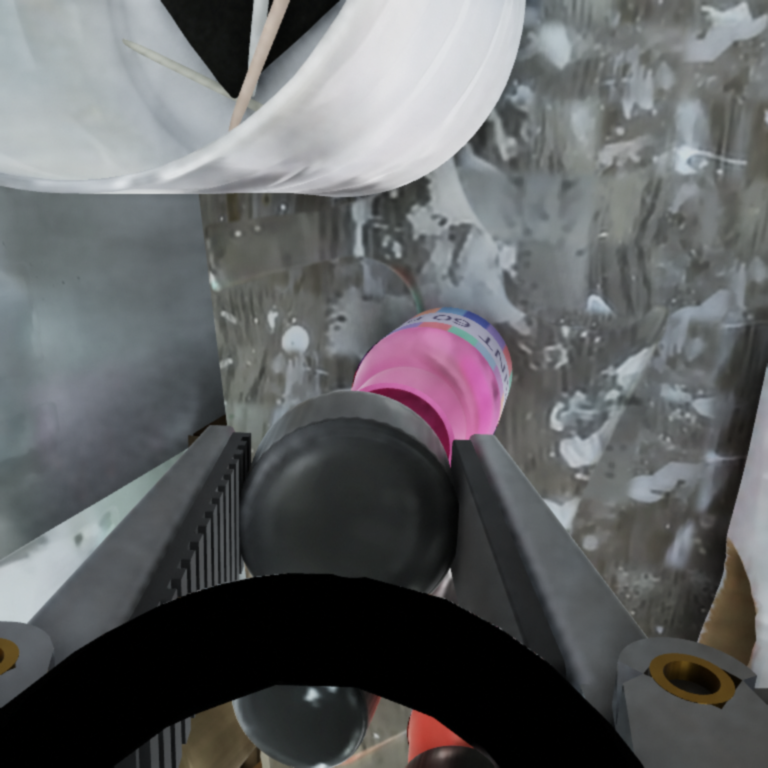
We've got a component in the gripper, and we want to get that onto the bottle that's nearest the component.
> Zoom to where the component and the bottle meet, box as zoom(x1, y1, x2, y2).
zoom(240, 290, 630, 680)
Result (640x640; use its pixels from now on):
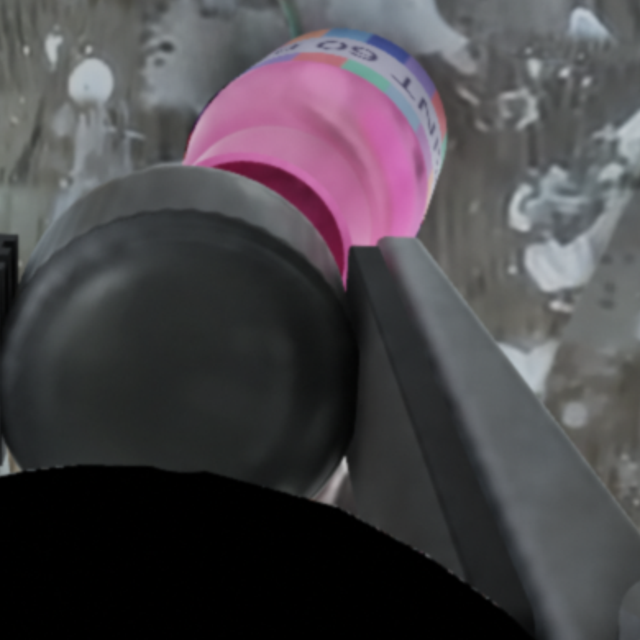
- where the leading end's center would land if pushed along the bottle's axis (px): [249, 238]
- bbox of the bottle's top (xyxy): [147, 150, 354, 355]
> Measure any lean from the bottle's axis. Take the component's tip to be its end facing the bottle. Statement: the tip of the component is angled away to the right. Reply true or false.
false
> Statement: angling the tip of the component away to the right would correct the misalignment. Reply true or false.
true
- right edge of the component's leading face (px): [347, 322]
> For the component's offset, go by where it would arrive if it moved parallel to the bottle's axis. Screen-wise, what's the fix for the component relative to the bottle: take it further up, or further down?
Take it further down on the screen.
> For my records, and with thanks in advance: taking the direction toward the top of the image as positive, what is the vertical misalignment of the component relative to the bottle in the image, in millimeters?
+2.3 mm
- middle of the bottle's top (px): [248, 254]
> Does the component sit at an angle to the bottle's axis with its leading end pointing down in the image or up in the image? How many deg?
up, 1 deg
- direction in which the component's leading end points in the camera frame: [-0.02, -0.24, 0.97]
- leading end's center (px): [182, 324]
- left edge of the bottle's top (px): [146, 247]
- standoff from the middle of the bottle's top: 31.6 mm
